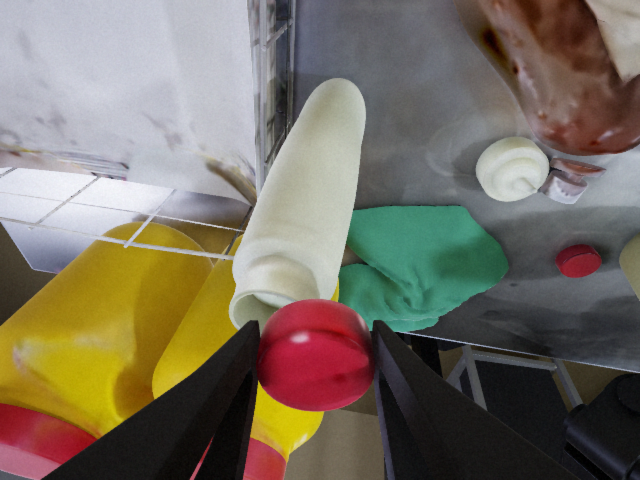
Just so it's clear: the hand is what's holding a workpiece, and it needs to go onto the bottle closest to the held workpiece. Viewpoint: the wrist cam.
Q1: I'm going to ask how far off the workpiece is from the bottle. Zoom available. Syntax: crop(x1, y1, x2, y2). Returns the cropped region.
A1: crop(150, 160, 470, 480)
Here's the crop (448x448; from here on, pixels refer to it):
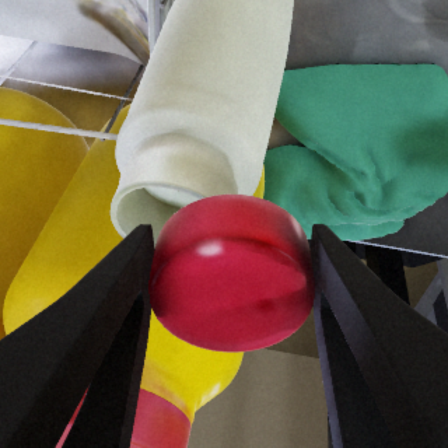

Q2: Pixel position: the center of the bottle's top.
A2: [168, 225]

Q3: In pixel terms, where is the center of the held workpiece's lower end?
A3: [232, 255]

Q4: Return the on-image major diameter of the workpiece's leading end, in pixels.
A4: 153

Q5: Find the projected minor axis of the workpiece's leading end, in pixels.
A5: 114

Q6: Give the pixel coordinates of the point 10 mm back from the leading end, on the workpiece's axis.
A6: [232, 287]

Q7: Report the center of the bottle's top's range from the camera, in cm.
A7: 12.5 cm

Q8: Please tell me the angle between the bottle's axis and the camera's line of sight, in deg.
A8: 55

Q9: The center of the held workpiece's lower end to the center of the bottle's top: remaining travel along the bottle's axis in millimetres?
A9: 7 mm

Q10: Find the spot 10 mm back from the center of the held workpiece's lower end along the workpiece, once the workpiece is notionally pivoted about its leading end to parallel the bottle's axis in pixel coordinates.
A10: [226, 292]

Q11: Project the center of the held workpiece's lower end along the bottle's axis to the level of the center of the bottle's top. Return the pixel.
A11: [236, 232]

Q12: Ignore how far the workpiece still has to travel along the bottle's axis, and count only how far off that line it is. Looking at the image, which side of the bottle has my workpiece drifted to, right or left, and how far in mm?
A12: Right, 18 mm

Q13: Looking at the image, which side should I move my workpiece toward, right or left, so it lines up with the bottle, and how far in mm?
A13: Left, 18 mm

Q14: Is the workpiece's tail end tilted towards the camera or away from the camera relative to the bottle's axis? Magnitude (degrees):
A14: 13 deg towards

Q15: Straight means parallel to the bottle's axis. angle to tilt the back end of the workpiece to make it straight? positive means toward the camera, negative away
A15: -13°

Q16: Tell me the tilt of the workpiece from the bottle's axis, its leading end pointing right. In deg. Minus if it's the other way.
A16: -5

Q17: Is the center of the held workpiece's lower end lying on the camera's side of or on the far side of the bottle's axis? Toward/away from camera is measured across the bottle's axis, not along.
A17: camera's side

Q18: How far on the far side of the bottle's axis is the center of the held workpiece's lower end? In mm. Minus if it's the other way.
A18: -4

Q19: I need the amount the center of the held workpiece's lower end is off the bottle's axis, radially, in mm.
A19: 18
